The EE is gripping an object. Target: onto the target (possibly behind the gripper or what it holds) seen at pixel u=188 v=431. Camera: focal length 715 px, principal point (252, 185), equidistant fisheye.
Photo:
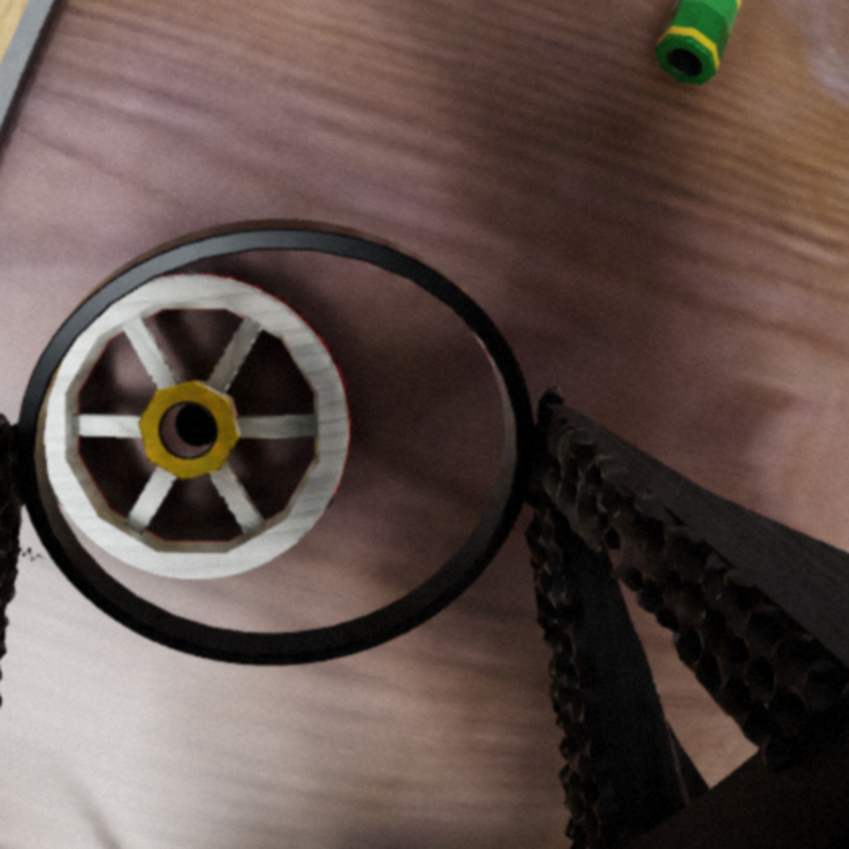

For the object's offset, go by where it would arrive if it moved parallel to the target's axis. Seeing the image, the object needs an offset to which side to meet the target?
The left

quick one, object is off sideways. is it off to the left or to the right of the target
to the right

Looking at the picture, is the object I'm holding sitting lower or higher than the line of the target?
lower

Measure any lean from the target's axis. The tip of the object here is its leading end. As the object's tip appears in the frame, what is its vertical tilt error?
Tip tilted up

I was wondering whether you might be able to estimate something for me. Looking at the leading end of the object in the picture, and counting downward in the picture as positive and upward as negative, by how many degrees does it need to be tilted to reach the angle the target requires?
+24.7°

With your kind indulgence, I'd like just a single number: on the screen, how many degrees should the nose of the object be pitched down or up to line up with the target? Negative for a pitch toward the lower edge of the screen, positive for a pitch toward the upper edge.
-24.7°
